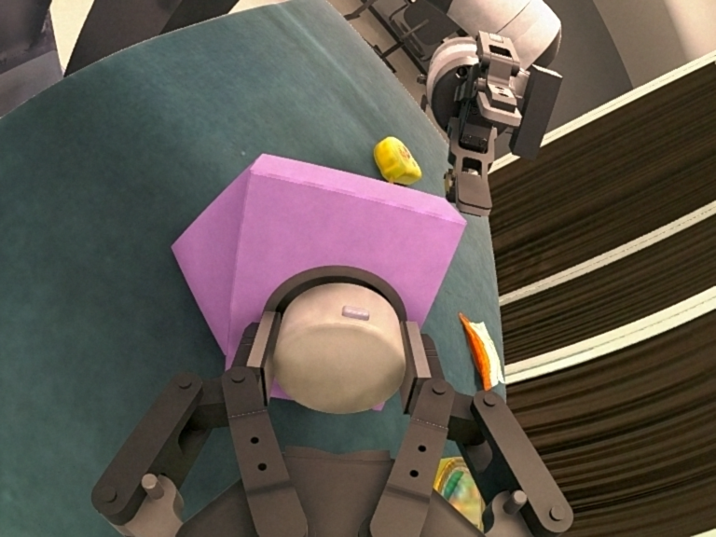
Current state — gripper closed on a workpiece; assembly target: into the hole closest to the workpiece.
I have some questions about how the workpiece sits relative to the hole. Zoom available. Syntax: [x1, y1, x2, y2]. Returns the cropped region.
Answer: [210, 210, 470, 470]
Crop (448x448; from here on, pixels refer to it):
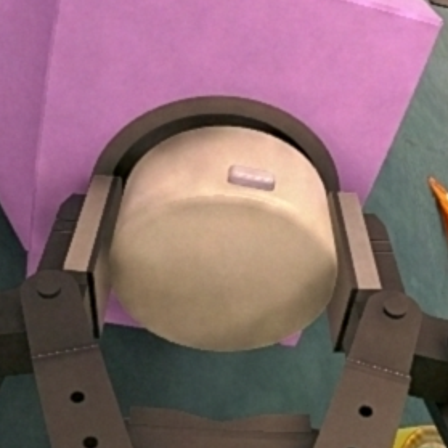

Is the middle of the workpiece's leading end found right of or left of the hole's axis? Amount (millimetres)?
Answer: right, 3 mm

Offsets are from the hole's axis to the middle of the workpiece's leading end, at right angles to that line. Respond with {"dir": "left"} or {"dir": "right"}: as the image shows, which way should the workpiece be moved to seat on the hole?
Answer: {"dir": "left"}

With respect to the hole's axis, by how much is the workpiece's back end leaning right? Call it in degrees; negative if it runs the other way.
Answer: -4.3
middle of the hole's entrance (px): x=214, y=207
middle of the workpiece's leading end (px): x=224, y=211
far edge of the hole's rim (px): x=220, y=282
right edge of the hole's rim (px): x=321, y=198
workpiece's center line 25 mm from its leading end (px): x=222, y=279
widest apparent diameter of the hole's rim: 215 px
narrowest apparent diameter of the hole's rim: 169 px
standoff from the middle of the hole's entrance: 3 mm
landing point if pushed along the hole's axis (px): x=224, y=204
